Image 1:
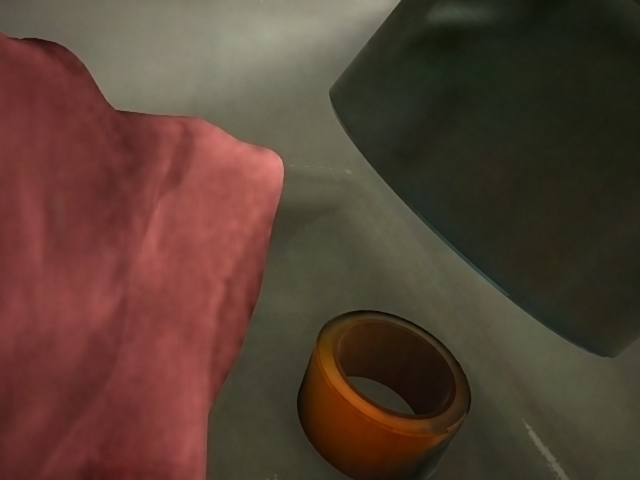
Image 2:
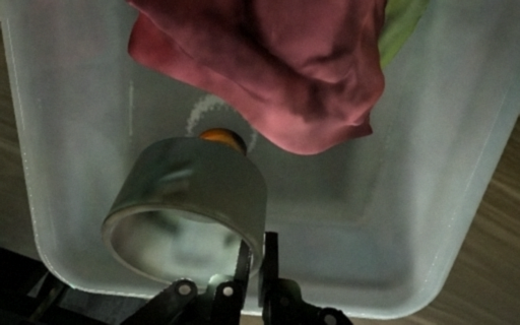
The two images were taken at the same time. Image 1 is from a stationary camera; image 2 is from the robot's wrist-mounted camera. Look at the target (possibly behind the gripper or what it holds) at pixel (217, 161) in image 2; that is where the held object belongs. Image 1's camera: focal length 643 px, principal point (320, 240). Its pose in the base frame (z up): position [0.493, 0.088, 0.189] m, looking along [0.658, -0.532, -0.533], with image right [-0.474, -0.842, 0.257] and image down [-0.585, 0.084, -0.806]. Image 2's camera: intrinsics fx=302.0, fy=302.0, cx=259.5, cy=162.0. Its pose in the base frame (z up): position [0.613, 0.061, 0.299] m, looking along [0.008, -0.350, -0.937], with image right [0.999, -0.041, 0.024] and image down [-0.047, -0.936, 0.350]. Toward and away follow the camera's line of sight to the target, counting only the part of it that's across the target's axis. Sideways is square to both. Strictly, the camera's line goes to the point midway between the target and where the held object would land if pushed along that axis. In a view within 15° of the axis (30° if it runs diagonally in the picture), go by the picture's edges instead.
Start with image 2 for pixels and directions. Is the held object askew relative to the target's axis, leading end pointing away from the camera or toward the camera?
Toward
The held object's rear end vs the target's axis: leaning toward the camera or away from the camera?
Away
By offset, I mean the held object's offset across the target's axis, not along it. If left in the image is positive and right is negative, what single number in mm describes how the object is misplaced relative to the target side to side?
+4.4 mm
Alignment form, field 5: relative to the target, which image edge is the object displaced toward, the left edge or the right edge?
Left edge
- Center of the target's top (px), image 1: (395, 365)
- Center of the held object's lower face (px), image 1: (473, 213)
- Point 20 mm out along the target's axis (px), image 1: (419, 311)
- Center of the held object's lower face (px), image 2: (201, 188)
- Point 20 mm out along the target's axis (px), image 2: (214, 171)
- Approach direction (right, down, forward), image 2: [-0.02, -0.35, 0.94]
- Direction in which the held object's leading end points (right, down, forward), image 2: [0.08, -0.70, 0.71]
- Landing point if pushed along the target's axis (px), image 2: (211, 159)
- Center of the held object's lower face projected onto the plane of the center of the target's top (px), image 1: (397, 377)
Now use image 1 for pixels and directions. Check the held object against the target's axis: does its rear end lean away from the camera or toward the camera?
Away
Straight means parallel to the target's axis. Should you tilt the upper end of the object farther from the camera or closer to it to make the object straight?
closer
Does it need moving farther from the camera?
Yes.
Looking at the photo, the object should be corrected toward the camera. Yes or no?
No
